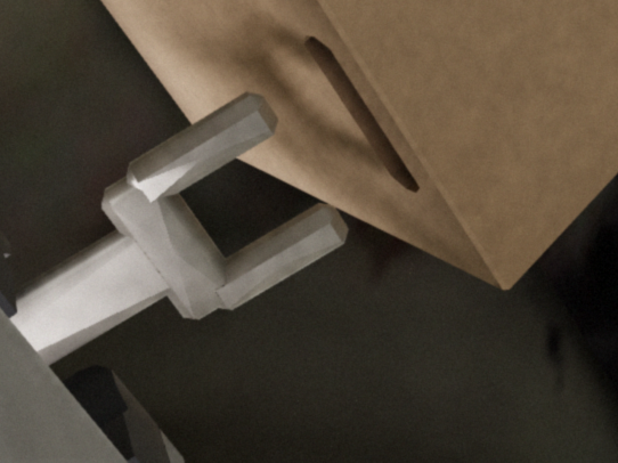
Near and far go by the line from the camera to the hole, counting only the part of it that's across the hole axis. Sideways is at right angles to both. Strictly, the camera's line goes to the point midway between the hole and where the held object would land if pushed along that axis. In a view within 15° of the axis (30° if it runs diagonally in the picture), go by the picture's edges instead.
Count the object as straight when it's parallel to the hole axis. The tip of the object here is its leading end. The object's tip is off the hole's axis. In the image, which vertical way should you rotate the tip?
Up
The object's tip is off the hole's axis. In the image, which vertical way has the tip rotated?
Down
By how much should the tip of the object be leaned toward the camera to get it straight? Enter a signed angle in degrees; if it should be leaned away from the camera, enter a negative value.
-17.0°
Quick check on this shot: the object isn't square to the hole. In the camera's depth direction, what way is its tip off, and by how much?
Toward the camera, 17.0°
